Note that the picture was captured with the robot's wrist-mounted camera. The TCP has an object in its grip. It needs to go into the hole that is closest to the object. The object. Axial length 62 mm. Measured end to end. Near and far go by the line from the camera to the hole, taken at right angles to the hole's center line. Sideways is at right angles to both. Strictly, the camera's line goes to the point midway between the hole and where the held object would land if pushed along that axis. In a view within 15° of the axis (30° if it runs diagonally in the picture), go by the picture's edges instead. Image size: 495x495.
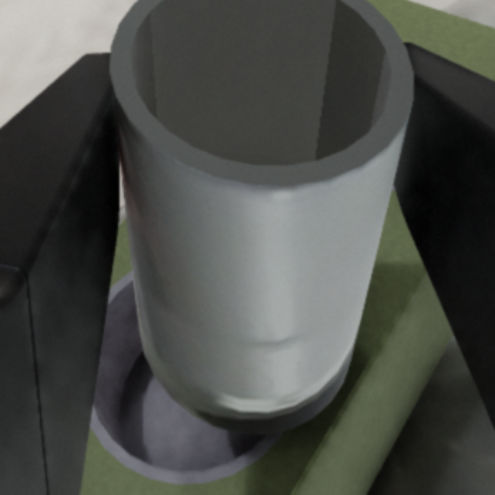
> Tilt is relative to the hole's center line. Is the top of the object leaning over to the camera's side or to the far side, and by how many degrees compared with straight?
To the camera's side, 5 degrees.
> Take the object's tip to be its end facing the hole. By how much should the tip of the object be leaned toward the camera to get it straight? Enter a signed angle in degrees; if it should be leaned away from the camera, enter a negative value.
5°
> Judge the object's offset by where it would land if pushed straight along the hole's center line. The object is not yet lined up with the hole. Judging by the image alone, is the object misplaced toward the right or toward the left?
Toward the right
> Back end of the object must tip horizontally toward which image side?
Left
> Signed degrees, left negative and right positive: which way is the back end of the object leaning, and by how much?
+11°
